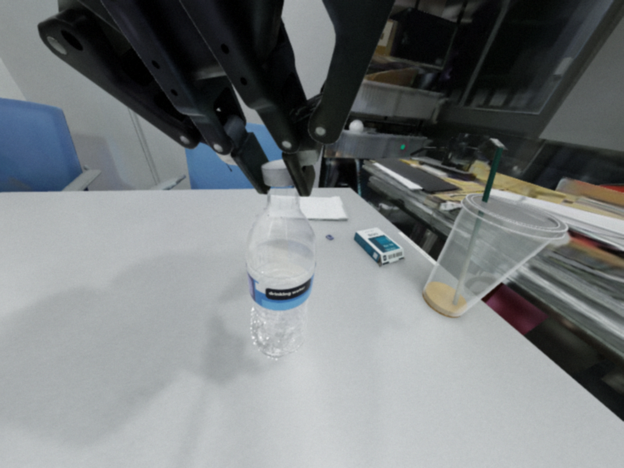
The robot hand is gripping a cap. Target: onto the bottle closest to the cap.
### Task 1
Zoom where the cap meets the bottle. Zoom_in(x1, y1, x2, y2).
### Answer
zoom_in(230, 140, 330, 240)
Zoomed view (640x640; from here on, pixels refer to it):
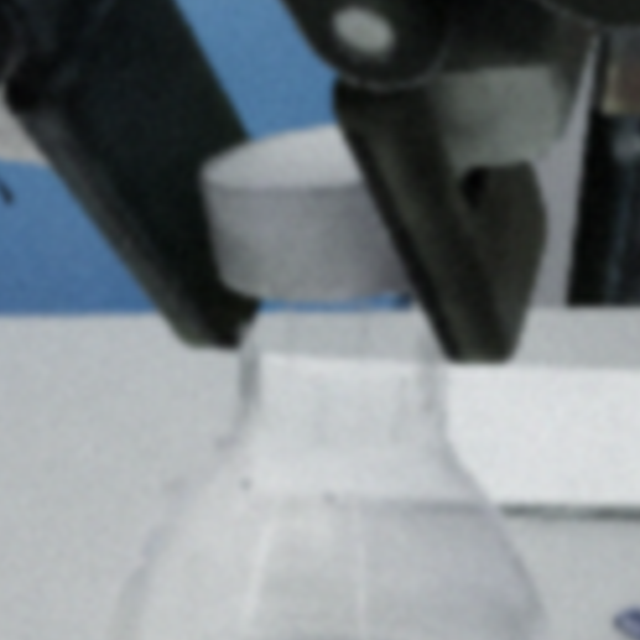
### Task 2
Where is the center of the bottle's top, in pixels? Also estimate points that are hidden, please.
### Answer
(343, 341)
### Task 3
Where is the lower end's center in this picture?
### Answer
(353, 261)
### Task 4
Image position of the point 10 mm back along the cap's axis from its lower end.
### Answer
(339, 169)
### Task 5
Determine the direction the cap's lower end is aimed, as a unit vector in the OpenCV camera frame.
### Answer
[0.08, 0.84, 0.53]
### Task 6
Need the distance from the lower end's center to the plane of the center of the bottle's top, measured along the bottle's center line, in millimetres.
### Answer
8.3 mm
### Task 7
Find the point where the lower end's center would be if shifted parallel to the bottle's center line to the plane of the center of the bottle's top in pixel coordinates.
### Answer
(351, 331)
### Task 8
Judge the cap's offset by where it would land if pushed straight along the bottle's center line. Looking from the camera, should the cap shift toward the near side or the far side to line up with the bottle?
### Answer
Near side
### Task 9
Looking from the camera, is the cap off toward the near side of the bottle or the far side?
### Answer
Far side
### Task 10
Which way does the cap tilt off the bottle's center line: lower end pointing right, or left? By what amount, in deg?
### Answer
right, 10.4 degrees
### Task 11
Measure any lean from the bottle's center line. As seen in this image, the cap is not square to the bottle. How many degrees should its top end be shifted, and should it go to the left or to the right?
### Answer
10.4 degrees, to the right
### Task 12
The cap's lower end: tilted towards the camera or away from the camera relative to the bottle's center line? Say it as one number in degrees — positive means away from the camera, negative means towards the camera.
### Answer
-3.2
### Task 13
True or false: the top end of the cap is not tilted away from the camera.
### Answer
False
